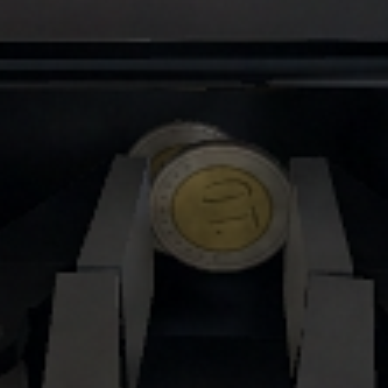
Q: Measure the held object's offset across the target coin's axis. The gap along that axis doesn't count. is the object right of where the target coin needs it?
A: yes

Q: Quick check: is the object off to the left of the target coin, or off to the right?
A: It's off to the right.

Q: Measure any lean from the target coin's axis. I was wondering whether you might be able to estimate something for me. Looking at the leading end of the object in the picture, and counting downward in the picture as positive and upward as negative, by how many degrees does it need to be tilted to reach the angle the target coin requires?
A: +18°

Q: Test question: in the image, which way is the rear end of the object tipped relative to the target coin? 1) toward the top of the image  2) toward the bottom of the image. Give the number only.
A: 2
